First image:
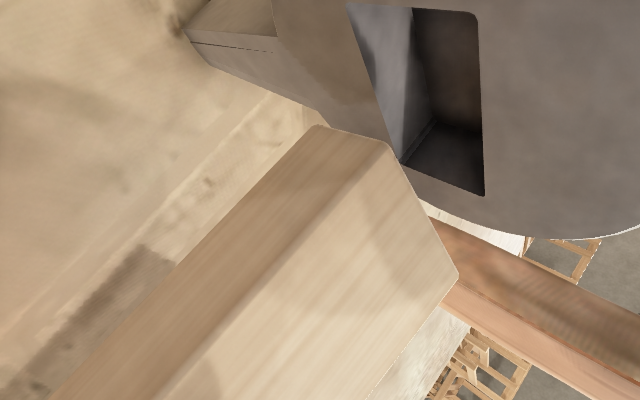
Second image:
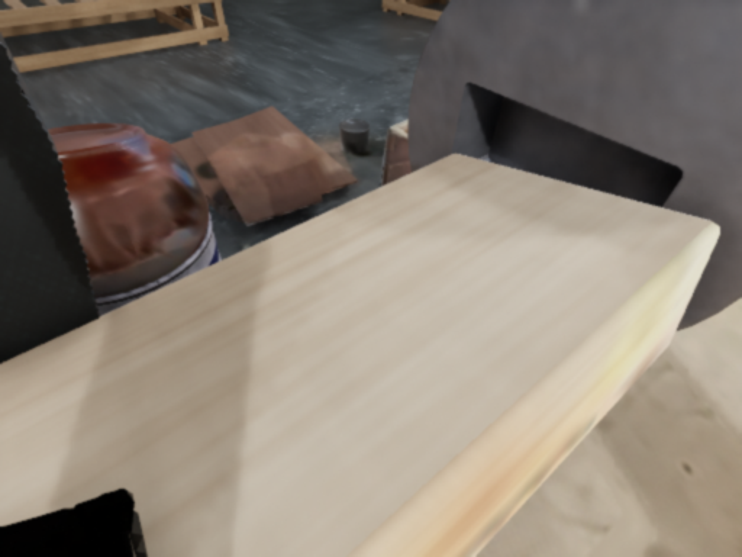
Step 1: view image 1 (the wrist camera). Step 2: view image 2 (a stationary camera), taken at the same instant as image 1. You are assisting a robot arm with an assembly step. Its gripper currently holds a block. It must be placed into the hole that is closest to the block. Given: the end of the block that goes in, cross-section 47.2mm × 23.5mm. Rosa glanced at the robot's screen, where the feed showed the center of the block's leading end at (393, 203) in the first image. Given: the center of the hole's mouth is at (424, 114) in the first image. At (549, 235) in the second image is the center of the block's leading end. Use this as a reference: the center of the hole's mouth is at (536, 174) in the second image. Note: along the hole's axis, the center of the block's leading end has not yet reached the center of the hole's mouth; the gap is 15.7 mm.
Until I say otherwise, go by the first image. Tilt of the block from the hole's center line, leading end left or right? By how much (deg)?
right, 3 deg

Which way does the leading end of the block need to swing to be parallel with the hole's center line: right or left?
left

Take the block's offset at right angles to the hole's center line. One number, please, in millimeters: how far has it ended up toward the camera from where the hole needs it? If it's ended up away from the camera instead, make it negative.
-12.4 mm

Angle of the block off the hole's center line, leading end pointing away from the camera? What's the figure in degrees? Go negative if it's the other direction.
-1

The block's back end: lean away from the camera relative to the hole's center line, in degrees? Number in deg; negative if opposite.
1

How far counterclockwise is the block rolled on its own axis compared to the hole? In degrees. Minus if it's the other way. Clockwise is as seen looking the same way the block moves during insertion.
13
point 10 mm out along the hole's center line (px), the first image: (397, 149)
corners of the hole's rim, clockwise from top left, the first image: (343, 1), (477, 12), (485, 198), (399, 163)
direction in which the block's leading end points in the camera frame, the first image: [0.66, -0.73, 0.19]
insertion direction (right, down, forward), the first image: [0.62, -0.76, 0.21]
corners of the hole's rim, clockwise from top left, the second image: (465, 80), (687, 170), (614, 276), (446, 176)
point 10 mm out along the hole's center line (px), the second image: (509, 188)
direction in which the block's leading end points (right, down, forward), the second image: [0.79, -0.46, 0.41]
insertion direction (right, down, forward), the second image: [0.78, -0.43, 0.46]
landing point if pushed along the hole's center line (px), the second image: (592, 207)
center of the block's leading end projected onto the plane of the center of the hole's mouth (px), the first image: (430, 153)
